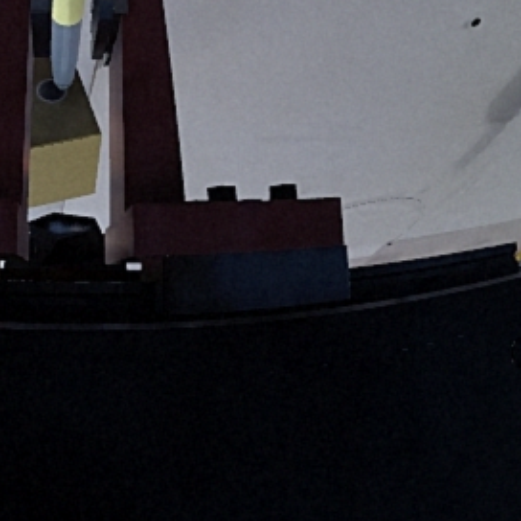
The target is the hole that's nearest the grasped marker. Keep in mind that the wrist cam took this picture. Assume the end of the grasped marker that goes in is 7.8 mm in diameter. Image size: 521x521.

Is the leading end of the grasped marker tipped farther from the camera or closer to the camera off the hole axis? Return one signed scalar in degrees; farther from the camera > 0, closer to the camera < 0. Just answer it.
17

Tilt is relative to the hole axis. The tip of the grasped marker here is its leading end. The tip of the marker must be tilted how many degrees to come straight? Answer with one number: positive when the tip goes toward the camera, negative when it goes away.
+17°

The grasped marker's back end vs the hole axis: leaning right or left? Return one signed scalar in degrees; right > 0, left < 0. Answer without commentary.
0

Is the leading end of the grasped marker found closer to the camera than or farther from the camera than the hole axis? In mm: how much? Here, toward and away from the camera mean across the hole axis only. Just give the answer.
0.0 mm

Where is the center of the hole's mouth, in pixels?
(51, 90)

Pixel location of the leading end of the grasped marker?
(62, 88)

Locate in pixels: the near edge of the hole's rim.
(51, 100)

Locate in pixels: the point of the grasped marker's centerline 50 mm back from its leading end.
(67, 14)

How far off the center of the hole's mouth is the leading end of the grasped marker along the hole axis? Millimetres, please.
1.3 mm

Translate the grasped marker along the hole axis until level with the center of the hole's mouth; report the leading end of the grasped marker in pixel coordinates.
(62, 90)
